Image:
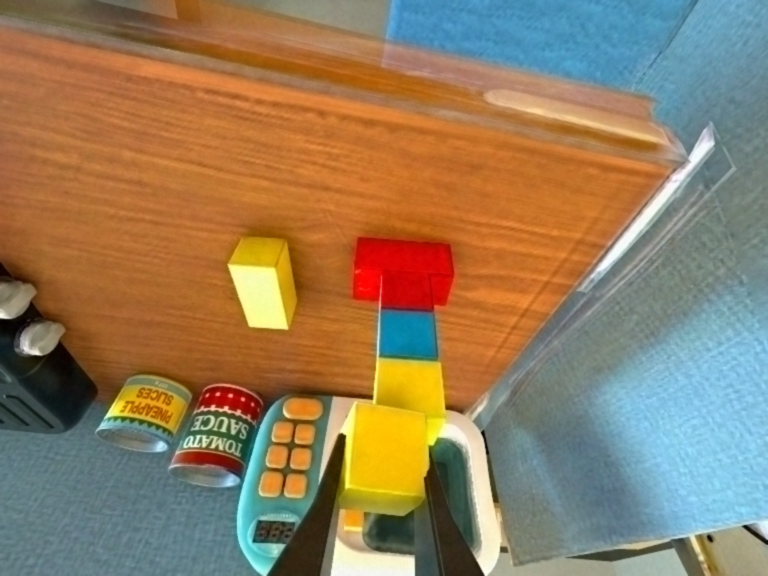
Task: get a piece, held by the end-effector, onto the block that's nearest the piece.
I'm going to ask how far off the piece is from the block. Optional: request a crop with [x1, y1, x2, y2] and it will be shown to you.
[260, 340, 460, 540]
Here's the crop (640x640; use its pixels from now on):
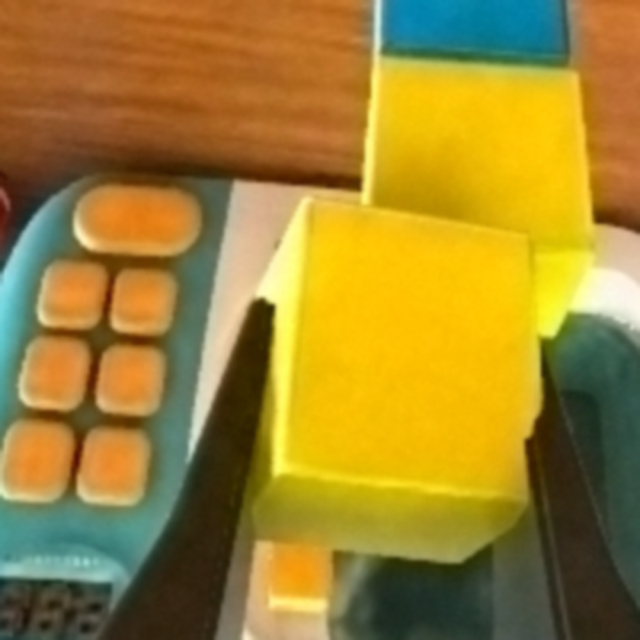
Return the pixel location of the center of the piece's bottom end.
(389, 261)
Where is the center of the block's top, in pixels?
(468, 293)
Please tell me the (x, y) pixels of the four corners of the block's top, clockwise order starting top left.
(363, 238), (598, 254), (559, 340), (353, 326)
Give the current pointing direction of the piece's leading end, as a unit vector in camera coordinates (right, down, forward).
[0.04, -0.71, 0.70]
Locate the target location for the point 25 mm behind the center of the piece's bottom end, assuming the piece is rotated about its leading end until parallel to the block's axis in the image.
(380, 478)
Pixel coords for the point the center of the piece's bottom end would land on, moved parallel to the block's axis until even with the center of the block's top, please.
(390, 236)
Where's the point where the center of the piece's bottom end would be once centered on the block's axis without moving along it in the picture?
(468, 317)
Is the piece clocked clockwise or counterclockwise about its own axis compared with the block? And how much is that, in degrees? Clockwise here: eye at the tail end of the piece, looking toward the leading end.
clockwise, 12°
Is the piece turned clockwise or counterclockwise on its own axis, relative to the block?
clockwise
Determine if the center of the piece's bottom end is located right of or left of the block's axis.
left
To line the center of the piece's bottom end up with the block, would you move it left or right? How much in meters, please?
right, 0.0106 m
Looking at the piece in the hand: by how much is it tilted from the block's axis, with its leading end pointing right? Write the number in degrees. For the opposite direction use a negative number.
0
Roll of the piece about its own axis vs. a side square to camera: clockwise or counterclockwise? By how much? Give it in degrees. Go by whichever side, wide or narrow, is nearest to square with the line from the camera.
clockwise, 15°
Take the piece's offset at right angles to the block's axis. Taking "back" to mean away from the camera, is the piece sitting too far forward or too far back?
too far forward
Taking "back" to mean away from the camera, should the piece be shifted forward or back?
back
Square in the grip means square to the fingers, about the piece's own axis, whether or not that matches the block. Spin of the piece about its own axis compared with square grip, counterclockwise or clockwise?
clockwise
